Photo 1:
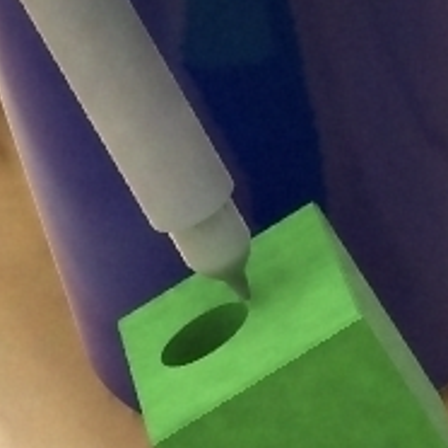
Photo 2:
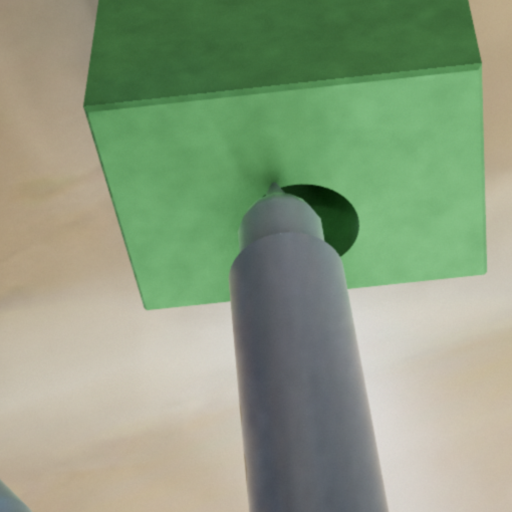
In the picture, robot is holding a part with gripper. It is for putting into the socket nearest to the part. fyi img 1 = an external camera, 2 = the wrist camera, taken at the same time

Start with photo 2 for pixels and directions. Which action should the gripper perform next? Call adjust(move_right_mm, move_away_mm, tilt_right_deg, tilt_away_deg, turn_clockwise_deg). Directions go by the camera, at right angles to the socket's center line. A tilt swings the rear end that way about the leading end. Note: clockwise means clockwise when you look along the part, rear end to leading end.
adjust(2.9, 6.5, -4, 4, 0)
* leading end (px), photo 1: (247,298)
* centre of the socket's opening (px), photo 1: (204,334)
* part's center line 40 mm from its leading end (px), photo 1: (100,40)
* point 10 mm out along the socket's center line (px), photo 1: (163,271)
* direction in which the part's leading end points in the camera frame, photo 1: [0.43, 0.80, 0.41]
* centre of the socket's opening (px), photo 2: (302,227)
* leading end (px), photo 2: (274,185)
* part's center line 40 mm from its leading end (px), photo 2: (313,470)
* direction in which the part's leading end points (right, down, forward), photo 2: [-0.13, -0.66, 0.74]
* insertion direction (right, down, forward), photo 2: [-0.06, -0.71, 0.70]
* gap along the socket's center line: 0 mm
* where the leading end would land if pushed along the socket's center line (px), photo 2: (274,184)
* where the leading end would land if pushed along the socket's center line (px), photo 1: (248,299)
